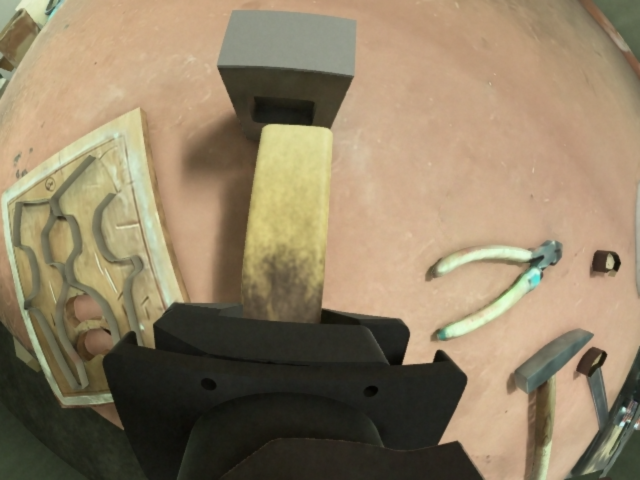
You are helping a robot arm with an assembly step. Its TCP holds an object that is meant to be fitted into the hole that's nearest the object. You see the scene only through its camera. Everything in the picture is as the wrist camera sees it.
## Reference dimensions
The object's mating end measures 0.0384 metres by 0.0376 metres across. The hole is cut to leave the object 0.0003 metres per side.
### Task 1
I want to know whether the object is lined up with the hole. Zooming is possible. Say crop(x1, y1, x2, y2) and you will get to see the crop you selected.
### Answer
crop(150, 40, 480, 370)
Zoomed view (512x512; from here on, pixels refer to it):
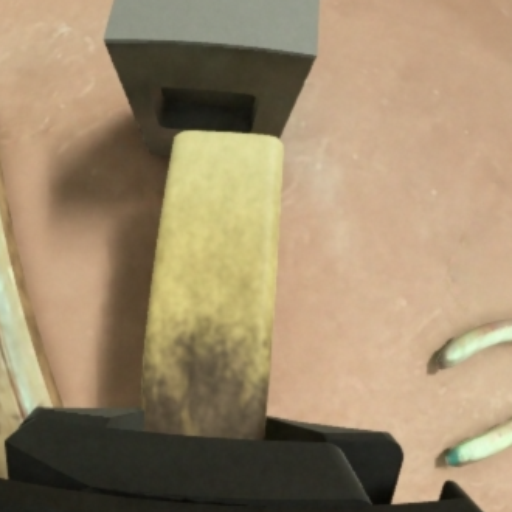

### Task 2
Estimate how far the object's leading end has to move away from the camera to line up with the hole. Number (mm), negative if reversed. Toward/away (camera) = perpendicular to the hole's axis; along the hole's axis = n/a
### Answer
2

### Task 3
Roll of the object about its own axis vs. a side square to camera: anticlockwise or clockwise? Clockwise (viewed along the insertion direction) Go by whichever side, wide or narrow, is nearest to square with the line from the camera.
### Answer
Anticlockwise

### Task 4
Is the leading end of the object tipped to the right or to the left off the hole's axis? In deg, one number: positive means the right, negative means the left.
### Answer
1

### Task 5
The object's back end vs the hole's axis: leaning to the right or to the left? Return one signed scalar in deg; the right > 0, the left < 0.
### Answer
-1

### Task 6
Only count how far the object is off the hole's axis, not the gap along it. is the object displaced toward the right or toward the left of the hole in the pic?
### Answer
toward the right

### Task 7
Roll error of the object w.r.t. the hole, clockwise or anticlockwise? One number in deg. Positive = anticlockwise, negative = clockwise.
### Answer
7

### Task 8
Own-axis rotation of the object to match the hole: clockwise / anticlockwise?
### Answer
Clockwise
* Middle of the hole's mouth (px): (204, 112)
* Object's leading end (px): (232, 149)
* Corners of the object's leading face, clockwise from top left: (174, 127), (282, 133), (279, 169), (192, 163)
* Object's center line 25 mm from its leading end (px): (224, 215)
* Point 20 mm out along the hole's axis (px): (198, 162)
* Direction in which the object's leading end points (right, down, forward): [0.09, -1.00, 0.00]
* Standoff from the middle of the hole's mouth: 15 mm
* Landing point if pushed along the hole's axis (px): (235, 113)
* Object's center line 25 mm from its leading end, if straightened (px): (225, 216)
